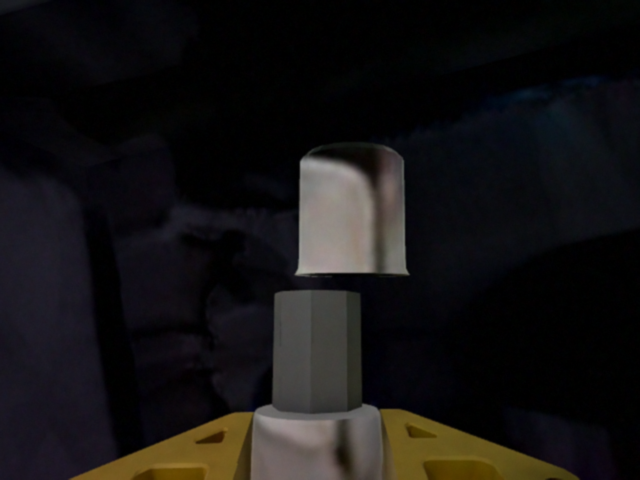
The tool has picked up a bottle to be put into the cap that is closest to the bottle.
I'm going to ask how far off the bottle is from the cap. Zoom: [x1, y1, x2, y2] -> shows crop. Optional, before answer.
[180, 200, 440, 460]
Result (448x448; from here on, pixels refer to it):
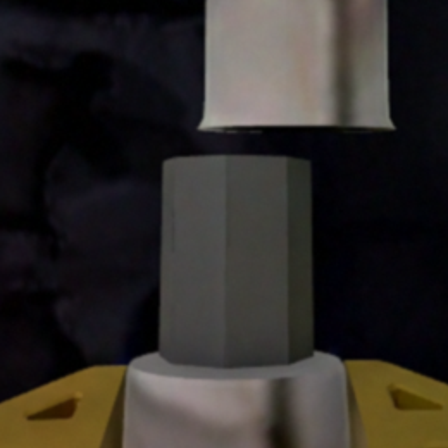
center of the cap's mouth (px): (296, 129)
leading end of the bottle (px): (236, 160)
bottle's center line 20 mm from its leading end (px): (237, 338)
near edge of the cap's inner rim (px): (299, 126)
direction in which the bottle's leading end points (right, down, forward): [-0.01, -0.98, 0.20]
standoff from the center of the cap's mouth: 3.7 mm
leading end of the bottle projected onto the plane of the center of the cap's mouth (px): (236, 128)
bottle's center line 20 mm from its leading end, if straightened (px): (235, 335)
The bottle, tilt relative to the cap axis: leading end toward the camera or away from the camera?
away
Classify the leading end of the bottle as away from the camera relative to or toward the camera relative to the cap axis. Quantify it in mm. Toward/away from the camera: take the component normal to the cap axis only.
Hard to tell from this view: probably between 14.0 mm toward and 2.0 mm away. I'd look again from closer, or from another side.
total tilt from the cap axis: 5.0 degrees
